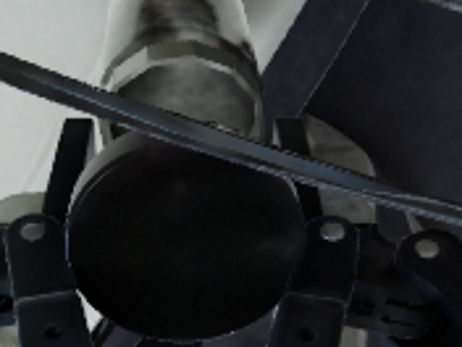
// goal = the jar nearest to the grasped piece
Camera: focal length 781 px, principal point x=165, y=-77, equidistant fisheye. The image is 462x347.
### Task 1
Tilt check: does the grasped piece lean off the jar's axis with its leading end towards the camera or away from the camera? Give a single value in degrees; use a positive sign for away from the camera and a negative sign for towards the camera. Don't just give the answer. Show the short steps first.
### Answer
If it were straight, the grasped piece would be seen about 40° from end-on
It's seen about 30° from end-on
Its tail end leans 40 - 30 = 10° towards the camera, so its leading end points away from the camera
=> +10
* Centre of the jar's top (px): x=182, y=129
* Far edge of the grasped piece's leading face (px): x=188, y=312
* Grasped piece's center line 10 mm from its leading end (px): x=185, y=249
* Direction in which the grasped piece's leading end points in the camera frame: [0.00, -0.14, 0.99]
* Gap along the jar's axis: 33.3 mm
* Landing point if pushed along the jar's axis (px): x=180, y=129
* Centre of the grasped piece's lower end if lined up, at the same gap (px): x=186, y=222
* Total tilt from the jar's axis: 10 degrees
